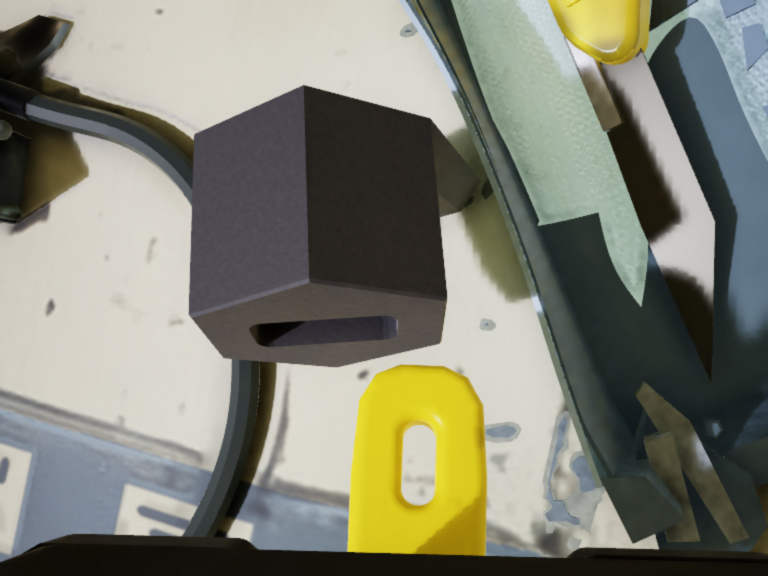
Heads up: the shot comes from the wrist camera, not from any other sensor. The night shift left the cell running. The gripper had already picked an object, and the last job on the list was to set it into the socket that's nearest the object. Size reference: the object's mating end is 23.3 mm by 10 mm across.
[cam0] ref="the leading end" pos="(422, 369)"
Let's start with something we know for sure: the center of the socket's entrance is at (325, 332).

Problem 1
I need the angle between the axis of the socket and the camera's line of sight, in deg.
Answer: 71.9°
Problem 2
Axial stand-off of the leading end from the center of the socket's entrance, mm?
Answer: 9 mm
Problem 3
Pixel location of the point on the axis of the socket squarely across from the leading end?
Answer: (327, 379)
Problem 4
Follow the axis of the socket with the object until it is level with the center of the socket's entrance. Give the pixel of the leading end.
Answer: (418, 321)
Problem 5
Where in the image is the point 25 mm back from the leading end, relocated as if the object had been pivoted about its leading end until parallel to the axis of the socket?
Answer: (433, 506)
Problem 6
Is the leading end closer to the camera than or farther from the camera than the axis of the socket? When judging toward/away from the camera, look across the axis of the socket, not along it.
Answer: Closer
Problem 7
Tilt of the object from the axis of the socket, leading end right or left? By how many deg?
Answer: Right, 6.4°
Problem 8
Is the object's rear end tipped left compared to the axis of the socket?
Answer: Yes
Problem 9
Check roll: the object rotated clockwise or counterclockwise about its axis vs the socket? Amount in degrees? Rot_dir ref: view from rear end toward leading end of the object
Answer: Clockwise, 0.2°
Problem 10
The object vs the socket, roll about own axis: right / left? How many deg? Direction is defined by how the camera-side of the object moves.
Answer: Right, 0.2°
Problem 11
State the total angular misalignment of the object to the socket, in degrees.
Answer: 6.4°
